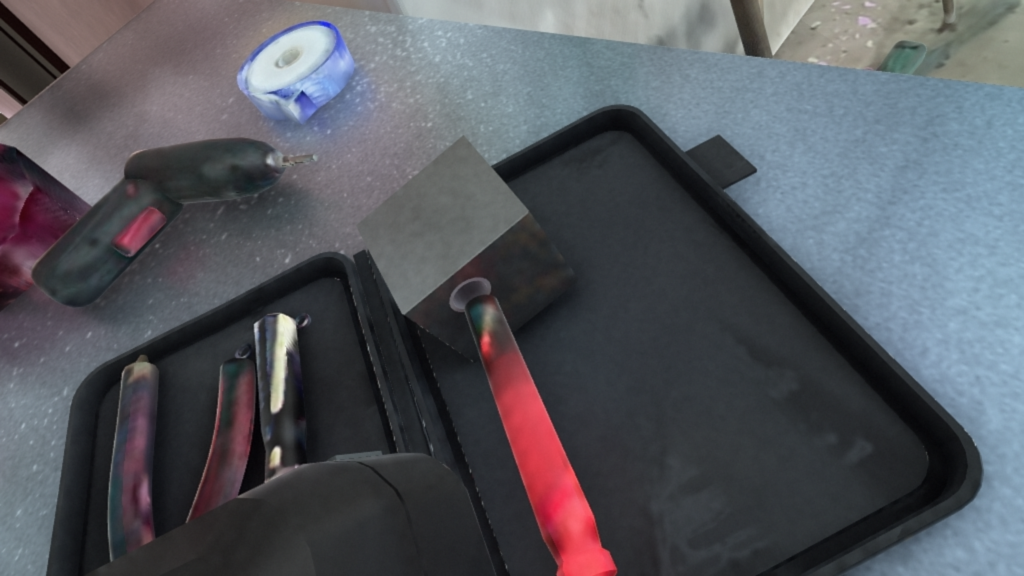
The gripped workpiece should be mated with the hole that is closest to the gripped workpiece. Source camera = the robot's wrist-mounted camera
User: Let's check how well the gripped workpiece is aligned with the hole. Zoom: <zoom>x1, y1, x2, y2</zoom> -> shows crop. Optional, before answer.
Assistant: <zoom>370, 220, 590, 440</zoom>
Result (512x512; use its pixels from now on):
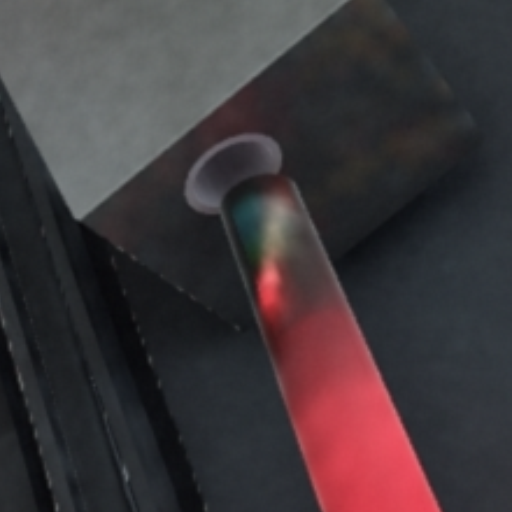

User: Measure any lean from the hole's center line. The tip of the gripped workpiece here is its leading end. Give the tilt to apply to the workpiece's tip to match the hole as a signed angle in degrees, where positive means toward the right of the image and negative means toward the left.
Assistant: -9.3°

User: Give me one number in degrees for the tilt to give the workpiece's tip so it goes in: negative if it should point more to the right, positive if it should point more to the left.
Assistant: +9.3°

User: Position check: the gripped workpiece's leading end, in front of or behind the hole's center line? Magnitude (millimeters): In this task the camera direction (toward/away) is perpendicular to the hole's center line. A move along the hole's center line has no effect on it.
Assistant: 8.0 mm in front

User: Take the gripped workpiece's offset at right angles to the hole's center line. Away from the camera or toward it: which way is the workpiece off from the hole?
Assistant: toward

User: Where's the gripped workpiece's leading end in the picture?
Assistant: [258, 200]

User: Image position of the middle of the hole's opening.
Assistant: [233, 174]

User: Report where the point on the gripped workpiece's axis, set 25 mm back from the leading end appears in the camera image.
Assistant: [307, 324]

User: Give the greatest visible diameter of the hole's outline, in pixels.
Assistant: 89

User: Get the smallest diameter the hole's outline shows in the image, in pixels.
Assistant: 55

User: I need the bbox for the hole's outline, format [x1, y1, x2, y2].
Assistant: [193, 141, 273, 207]

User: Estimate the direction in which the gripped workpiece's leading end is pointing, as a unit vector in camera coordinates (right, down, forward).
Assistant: [-0.33, -0.73, 0.60]

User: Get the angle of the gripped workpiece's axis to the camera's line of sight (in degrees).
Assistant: 53.4

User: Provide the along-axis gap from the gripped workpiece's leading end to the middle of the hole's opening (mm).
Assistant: 13.5

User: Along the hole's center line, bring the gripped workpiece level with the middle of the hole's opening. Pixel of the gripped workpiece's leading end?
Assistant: [223, 146]

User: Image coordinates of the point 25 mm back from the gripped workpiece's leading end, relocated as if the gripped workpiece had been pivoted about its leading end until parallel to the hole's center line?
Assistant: [331, 312]
